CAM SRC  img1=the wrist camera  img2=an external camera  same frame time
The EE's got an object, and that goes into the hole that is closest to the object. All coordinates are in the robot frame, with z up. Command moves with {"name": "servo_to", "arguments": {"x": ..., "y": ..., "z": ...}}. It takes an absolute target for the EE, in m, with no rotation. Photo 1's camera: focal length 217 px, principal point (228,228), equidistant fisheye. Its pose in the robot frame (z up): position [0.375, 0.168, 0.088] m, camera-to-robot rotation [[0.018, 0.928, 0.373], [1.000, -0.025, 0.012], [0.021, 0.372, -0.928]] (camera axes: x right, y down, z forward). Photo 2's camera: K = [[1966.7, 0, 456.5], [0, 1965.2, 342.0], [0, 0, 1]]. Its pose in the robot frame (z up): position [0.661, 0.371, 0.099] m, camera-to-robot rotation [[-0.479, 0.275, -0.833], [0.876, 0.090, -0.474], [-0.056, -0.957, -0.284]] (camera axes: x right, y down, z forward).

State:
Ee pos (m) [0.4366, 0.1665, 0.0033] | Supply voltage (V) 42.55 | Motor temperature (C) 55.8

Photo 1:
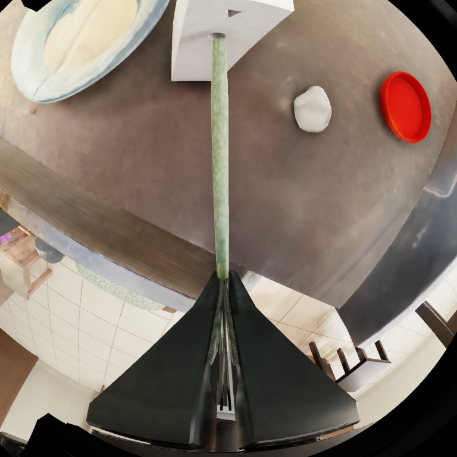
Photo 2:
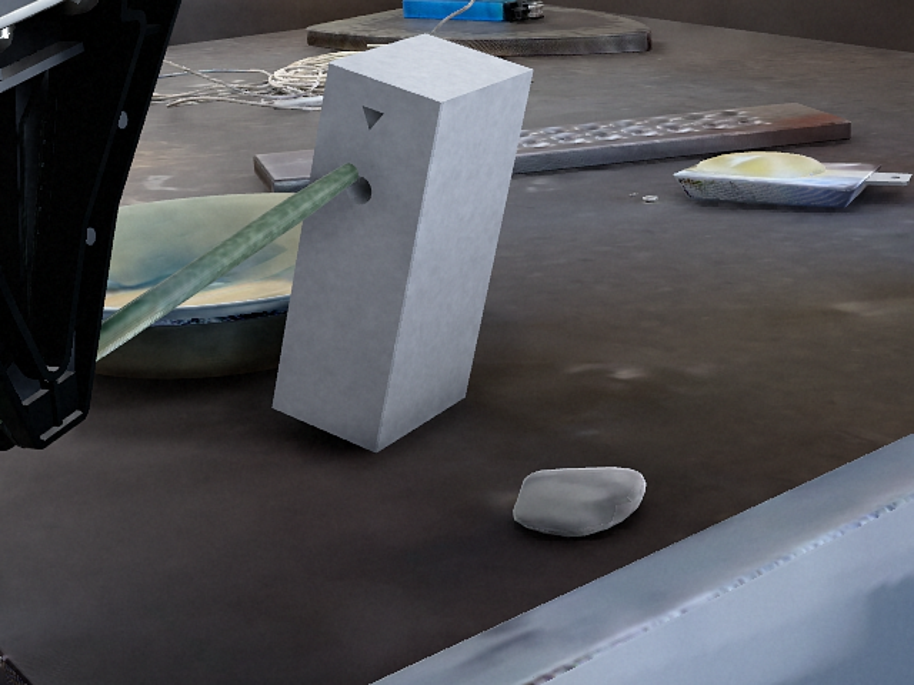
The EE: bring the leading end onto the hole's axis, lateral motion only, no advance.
{"name": "servo_to", "arguments": {"x": 0.4366, "y": 0.1657, "z": -0.0013}}

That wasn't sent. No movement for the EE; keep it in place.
{"name": "servo_to", "arguments": {"x": 0.4366, "y": 0.1665, "z": 0.0033}}
